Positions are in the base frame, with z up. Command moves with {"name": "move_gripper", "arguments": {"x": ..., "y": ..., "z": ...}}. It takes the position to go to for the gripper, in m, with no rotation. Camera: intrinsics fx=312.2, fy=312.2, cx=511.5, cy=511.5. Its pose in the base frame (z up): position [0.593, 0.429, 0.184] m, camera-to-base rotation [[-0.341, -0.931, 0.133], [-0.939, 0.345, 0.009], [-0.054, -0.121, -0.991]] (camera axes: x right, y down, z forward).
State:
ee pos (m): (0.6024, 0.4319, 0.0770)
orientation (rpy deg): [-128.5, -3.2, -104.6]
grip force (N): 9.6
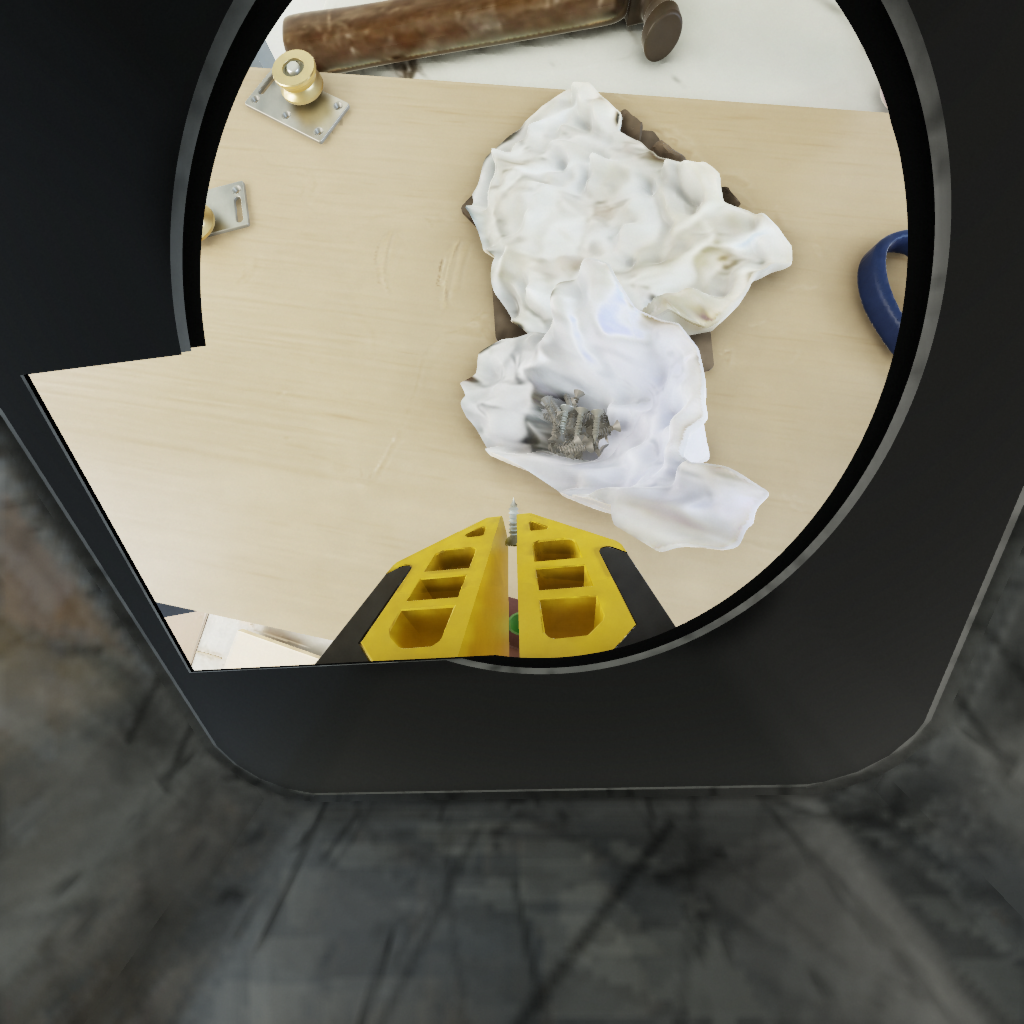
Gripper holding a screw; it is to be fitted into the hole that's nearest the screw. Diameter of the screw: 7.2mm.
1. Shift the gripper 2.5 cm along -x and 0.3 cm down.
{"name": "move_gripper", "arguments": {"x": 0.5774, "y": 0.4319, "z": 0.0740}}
